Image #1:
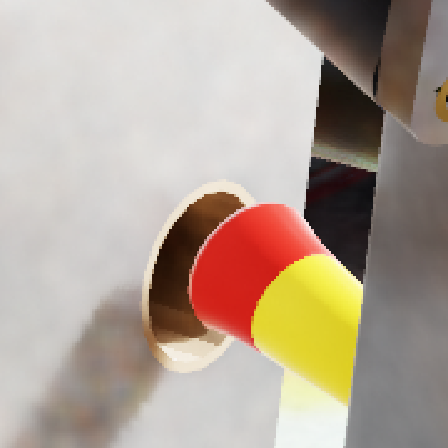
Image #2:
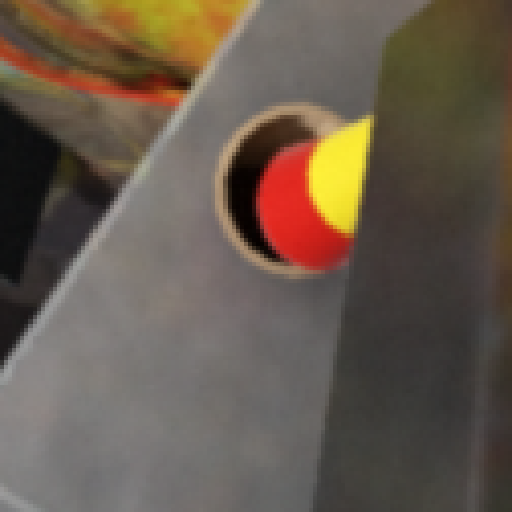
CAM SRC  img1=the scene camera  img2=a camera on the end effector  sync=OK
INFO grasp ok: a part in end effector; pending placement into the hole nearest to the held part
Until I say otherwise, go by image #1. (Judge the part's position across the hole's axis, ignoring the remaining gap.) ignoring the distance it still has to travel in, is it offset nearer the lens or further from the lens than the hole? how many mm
nearer the lens, 2.3 mm

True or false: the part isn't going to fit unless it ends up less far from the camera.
False

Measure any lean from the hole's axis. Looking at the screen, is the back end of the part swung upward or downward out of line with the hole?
downward

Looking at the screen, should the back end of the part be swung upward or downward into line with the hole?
upward

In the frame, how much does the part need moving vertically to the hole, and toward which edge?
2.6 mm, toward the bottom edge

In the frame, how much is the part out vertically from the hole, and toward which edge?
2.6 mm, toward the top edge

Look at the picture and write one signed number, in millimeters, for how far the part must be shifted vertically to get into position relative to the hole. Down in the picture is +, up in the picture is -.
+2.6 mm

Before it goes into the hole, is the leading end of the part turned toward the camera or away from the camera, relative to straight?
away

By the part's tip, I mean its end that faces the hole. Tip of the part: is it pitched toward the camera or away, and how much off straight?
Away, 6°

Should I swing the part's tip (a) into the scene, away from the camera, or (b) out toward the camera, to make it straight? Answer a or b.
b
